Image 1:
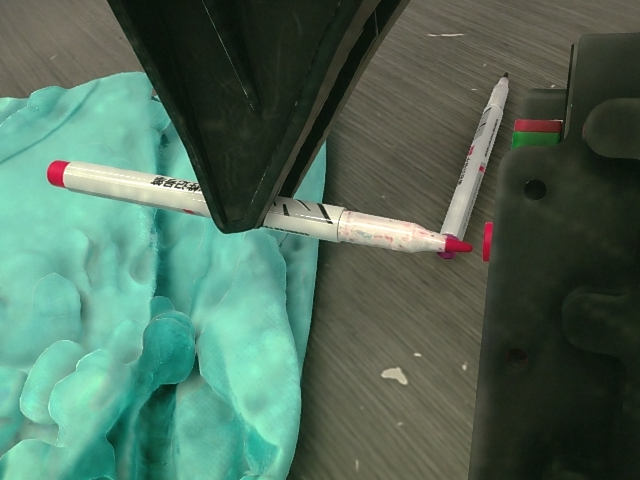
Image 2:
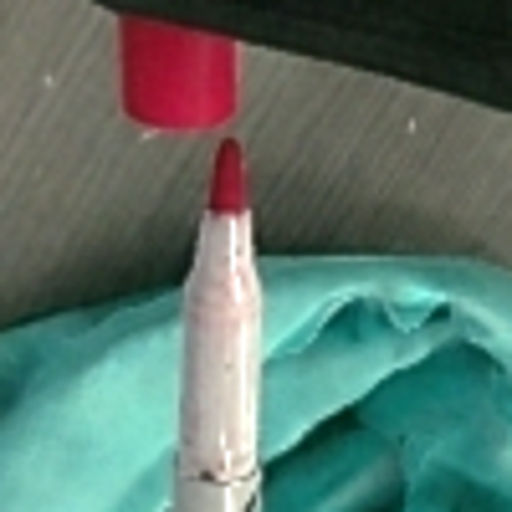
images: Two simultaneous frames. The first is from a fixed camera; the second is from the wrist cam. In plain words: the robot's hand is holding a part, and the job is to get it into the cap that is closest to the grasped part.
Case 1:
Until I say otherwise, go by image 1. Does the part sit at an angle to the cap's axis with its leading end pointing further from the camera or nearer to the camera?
Further

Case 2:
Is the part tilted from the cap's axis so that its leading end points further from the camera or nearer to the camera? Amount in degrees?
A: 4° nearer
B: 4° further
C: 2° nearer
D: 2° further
D

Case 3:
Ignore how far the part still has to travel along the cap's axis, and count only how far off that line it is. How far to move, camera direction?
4.4 mm away from the camera.

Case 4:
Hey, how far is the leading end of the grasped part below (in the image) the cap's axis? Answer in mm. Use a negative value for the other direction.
+2.1

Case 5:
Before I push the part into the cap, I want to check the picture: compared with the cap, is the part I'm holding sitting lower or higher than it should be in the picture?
lower

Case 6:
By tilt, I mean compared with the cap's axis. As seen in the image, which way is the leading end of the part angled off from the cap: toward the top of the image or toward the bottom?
bottom

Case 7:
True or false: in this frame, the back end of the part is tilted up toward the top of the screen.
True

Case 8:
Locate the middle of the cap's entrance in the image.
(484, 242)

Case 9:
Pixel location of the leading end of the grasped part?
(472, 249)

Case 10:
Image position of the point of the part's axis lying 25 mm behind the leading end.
(380, 232)

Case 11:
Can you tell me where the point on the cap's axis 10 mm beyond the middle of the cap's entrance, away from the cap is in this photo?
(446, 238)

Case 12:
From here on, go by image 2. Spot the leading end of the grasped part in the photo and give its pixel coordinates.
(229, 137)

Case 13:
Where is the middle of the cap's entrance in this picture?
(178, 110)

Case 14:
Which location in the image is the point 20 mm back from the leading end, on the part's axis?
(221, 328)

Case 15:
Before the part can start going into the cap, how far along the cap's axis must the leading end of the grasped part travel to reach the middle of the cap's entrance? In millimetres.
2.6 mm

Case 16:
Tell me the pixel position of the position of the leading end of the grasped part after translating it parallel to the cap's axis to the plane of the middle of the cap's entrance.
(230, 111)

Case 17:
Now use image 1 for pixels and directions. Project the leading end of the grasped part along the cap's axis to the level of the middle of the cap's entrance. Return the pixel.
(482, 249)
